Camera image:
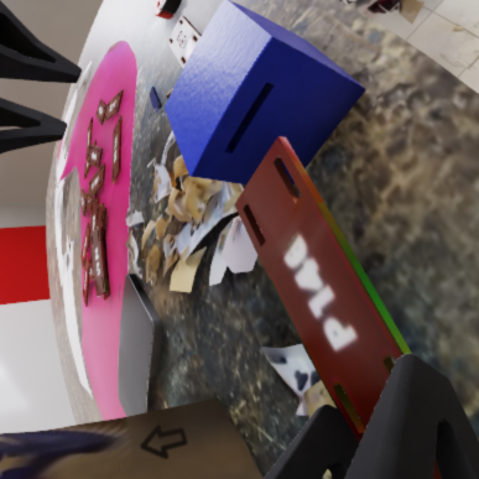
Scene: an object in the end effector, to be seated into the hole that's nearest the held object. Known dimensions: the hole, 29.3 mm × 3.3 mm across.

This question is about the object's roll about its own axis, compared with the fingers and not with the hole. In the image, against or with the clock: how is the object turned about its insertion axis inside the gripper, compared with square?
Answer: against the clock
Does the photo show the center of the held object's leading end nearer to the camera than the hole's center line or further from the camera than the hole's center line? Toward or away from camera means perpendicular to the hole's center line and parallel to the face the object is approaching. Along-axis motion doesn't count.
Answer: Nearer
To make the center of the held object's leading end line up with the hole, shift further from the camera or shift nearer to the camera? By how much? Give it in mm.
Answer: Further, 2 mm
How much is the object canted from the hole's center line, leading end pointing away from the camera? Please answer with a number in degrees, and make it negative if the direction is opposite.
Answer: -8
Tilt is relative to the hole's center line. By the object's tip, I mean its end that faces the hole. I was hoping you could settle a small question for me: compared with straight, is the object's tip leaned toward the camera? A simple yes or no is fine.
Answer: Yes
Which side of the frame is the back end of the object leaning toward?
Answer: Left
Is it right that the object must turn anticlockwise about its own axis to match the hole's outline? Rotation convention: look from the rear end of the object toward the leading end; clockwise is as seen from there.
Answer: No
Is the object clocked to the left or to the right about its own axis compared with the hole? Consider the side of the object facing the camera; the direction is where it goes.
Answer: Left
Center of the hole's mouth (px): (248, 119)
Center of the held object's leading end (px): (257, 172)
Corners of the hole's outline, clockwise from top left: (266, 82), (274, 85), (231, 153), (224, 151)
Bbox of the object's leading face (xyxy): [234, 136, 285, 204]
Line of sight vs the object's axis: 55°
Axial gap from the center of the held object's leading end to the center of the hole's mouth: 26 mm
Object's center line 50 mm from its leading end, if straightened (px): (347, 316)
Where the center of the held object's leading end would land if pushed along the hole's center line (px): (229, 125)
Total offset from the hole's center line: 7 mm
